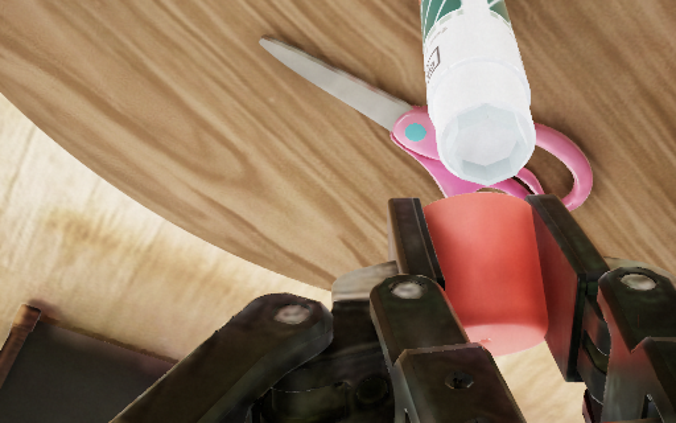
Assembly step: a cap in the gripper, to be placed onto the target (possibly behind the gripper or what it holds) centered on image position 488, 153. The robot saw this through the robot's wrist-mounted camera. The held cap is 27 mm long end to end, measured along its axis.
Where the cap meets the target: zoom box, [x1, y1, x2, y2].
[320, 60, 660, 400]
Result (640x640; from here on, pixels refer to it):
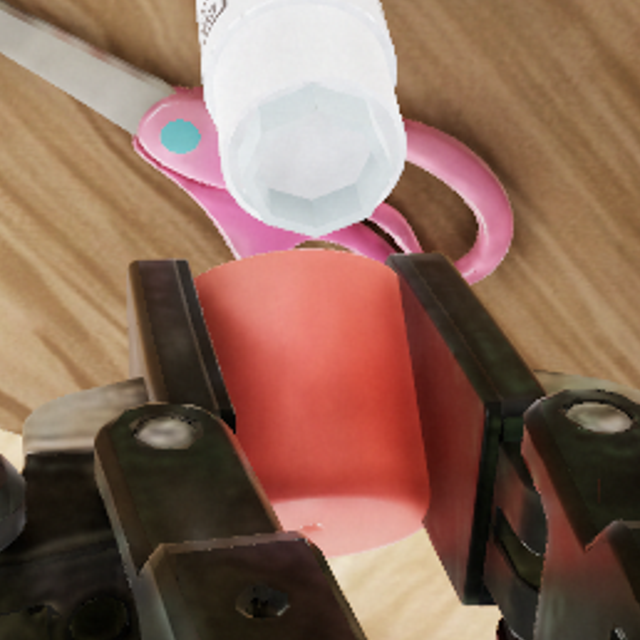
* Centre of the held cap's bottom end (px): (284,302)
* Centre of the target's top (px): (316,176)
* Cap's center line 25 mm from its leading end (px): (310,516)
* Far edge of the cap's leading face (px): (294,348)
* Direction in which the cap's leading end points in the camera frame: [-0.04, -0.89, 0.45]
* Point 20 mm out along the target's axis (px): (333,271)
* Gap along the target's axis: 25.1 mm
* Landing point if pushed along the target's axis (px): (267,179)

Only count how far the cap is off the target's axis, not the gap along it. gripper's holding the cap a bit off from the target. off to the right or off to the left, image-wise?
to the left

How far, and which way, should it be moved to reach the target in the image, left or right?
6.0 mm right

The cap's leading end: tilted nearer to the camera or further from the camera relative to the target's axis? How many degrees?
Nearer, 26 degrees

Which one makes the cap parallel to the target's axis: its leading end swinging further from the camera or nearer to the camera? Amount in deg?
Further, 26 degrees
